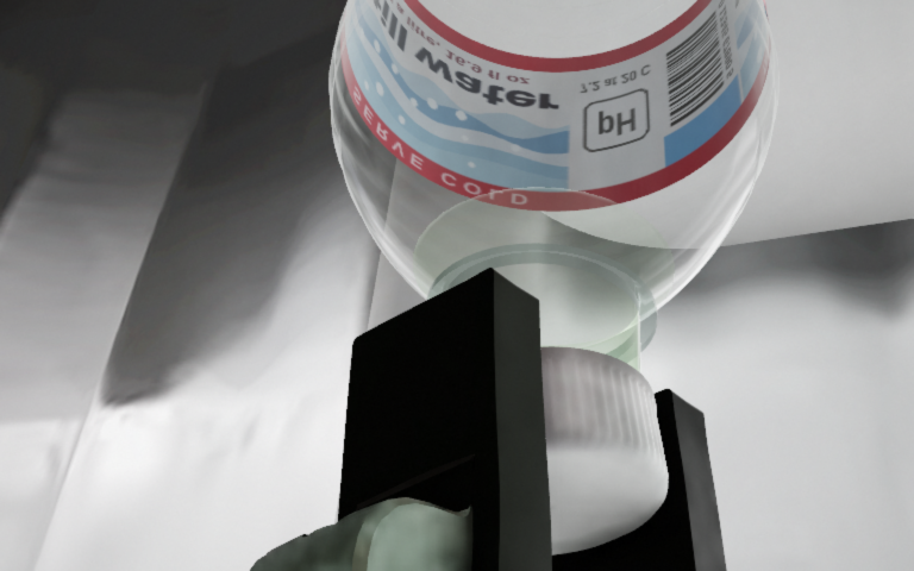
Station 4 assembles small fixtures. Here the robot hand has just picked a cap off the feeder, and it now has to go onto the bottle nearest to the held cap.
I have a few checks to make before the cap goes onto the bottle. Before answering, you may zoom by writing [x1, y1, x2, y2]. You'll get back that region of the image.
[370, 100, 820, 550]
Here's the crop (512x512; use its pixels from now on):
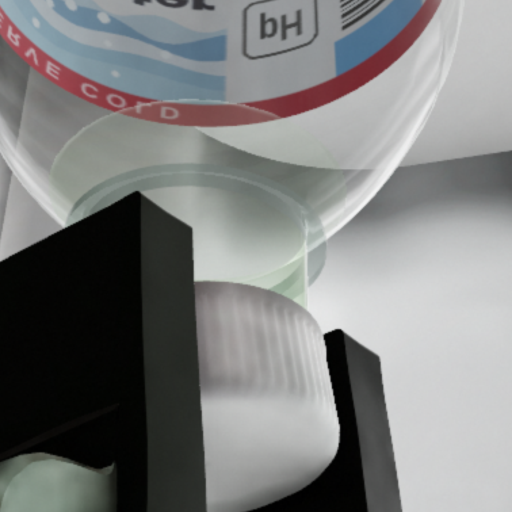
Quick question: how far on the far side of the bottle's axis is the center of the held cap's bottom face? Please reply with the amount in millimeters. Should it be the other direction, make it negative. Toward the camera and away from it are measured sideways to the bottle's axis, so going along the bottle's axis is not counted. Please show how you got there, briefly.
Leading end at [187, 361], bottle at [192, 255]
Gap along the axis ≈ 12.5 mm
Pushed straight on, it lands at [192, 257]
Its miss has a component of 2.2 px away from the camera
Scale that way ≈ 5.24 px/mm
Offset = 2.2 / 5.24 = 0.4 mm
=> 0.4
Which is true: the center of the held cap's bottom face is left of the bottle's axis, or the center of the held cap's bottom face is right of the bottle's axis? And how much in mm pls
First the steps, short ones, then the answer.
Leading end at [187, 361], bottle at [192, 255]
Gap along the axis ≈ 12.5 mm
Pushed straight on, it lands at [192, 257]
Its miss has a component of 0.2 px left
Scale that way ≈ 9.44 px/mm
Offset = 0.2 / 9.44 = 0.0 mm
=> 0.0 mm
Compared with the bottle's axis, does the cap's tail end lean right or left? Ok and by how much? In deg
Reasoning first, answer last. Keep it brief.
Leading end at [187, 361]
10 mm back along its center line: [197, 452]
If it were straight, that would be at [182, 454]
The difference has a component of 14.8 px right
At about 10.63 px/mm, that's 14.8 / 10.63 = 1.4 mm
Its tail end leans asin(1.4 / 10) = 8° that way, so its leading end points left
=> 8° right
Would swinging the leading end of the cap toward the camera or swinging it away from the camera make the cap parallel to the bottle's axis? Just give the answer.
toward
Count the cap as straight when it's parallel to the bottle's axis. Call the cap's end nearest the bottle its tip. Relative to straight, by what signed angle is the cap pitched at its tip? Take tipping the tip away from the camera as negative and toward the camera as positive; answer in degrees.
-4°
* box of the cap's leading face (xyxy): [51, 280, 323, 428]
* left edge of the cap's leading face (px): [51, 369]
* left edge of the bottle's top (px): [61, 248]
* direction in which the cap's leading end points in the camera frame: [-0.05, -0.77, 0.64]
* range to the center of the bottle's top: 12.0 cm
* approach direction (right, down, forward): [0.09, -0.81, 0.58]
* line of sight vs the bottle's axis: 56°
